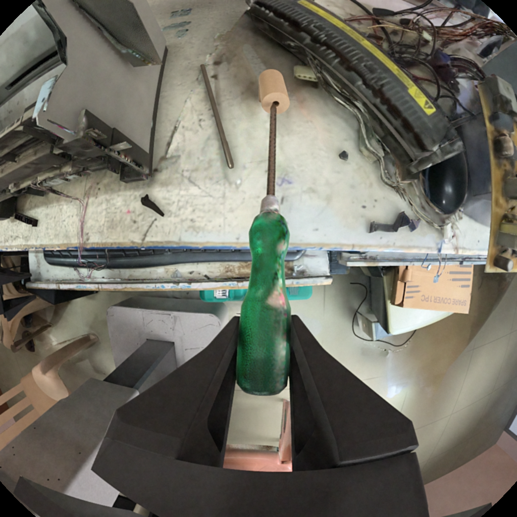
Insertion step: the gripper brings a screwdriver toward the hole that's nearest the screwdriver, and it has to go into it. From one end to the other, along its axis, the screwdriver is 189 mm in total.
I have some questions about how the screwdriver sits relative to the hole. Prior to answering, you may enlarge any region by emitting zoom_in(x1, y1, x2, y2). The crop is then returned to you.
zoom_in(210, 50, 310, 150)
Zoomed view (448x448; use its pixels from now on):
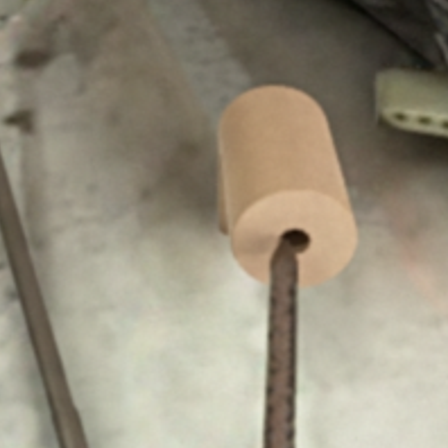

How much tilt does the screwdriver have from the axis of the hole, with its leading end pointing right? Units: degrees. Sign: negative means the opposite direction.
+6

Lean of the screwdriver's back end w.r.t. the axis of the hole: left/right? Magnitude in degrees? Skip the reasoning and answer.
left, 6°

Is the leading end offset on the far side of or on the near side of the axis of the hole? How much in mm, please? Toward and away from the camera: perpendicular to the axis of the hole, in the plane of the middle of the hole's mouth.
near side, 0.7 mm

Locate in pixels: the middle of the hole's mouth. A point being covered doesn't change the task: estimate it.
(294, 241)

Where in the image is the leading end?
(284, 242)

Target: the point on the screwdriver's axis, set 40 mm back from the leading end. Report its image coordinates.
(281, 388)

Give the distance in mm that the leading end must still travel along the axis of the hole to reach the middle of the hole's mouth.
0.9 mm

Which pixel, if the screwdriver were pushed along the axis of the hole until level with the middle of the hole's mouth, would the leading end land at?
(284, 239)

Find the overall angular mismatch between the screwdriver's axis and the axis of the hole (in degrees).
6°
